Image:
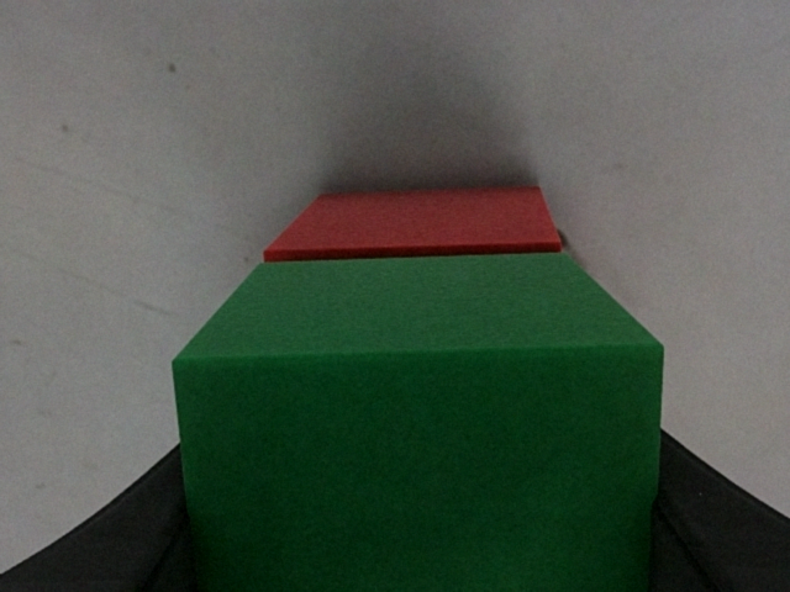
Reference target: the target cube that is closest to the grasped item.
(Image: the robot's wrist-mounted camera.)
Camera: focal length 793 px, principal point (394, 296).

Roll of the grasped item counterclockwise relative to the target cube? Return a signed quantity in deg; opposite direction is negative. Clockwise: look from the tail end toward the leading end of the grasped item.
-1
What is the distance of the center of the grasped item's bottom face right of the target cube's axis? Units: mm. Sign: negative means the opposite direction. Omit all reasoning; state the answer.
+1
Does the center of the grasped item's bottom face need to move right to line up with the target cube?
no
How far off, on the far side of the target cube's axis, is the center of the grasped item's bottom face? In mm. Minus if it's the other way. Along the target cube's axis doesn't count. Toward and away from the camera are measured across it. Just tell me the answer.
+1
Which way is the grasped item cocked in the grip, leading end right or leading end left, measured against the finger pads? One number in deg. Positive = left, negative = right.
0
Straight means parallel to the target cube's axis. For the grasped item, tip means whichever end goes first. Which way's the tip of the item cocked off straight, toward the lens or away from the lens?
Away
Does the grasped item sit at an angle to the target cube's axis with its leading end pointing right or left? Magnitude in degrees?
left, 4 deg
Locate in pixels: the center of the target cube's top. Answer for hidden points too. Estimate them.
(415, 384)
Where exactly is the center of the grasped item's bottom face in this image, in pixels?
(416, 401)
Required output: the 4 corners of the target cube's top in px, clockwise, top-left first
(260, 250), (563, 241), (560, 509), (289, 506)
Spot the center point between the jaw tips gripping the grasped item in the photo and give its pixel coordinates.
(419, 453)
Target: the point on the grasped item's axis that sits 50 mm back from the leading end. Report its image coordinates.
(423, 572)
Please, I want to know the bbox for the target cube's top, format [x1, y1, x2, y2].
[260, 241, 563, 509]
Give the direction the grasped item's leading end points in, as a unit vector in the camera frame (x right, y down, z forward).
[0.01, -0.24, 0.97]
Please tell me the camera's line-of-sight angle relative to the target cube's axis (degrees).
25 deg
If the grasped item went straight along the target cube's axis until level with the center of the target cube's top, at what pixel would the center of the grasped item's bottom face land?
(419, 387)
